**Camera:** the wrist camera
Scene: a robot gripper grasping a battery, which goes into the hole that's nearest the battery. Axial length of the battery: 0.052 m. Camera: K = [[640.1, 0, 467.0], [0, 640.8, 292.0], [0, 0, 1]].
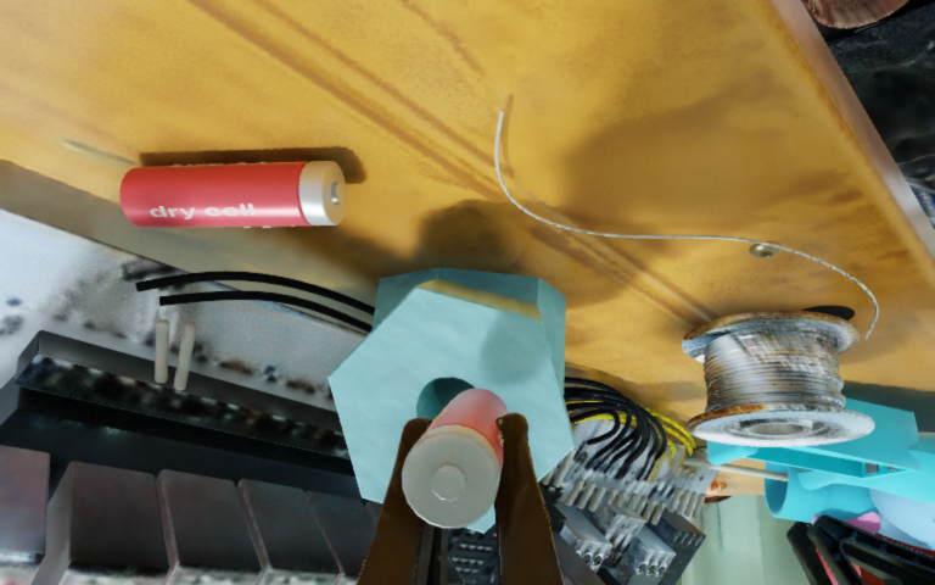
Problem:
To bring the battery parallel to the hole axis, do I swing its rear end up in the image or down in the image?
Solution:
Down
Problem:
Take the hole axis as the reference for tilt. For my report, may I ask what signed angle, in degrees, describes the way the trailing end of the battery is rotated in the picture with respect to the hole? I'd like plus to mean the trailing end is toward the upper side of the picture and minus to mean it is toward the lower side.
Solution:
+5°
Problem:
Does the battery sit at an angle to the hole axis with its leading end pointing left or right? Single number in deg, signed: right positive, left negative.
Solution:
1
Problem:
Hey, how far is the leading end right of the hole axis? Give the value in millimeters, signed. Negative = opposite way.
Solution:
6.8
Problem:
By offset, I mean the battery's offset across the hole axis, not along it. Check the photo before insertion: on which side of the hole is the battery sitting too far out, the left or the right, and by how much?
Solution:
The right, 6.8 mm
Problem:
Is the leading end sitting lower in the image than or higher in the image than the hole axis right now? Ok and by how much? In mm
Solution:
0.5 mm lower
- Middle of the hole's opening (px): (450, 410)
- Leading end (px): (478, 419)
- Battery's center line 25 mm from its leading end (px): (466, 443)
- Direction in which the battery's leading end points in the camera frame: [0.10, 0.02, 0.99]
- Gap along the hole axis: 5.5 mm
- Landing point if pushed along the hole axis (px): (479, 413)
